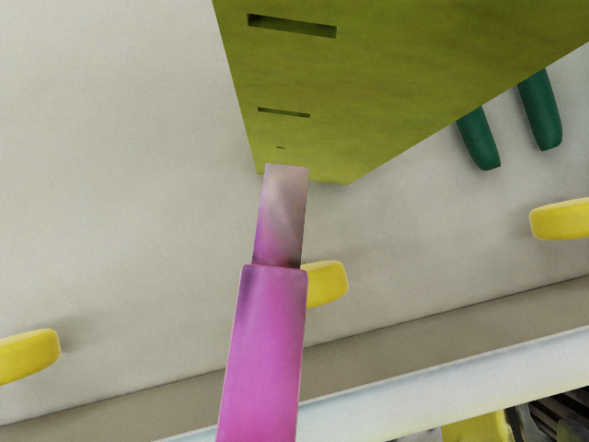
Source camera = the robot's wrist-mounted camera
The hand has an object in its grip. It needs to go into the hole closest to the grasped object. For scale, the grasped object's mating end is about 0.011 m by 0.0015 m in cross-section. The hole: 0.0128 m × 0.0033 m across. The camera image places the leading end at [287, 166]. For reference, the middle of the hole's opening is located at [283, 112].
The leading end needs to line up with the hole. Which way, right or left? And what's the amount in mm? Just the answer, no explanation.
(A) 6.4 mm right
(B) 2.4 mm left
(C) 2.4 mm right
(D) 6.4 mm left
B
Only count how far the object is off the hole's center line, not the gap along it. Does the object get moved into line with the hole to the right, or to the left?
left
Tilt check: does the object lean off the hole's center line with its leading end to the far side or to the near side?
far side
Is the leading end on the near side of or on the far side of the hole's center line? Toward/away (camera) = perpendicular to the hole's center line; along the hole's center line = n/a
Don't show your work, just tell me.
far side
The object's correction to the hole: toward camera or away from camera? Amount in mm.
Toward camera, 2.8 mm.
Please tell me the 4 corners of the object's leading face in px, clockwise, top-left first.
[265, 162], [309, 167], [308, 170], [265, 165]
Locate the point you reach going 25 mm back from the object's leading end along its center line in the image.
[276, 262]
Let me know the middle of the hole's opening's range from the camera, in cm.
9.8 cm
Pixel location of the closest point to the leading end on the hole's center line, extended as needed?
[277, 163]
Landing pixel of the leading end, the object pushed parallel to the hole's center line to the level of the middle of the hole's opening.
[293, 117]
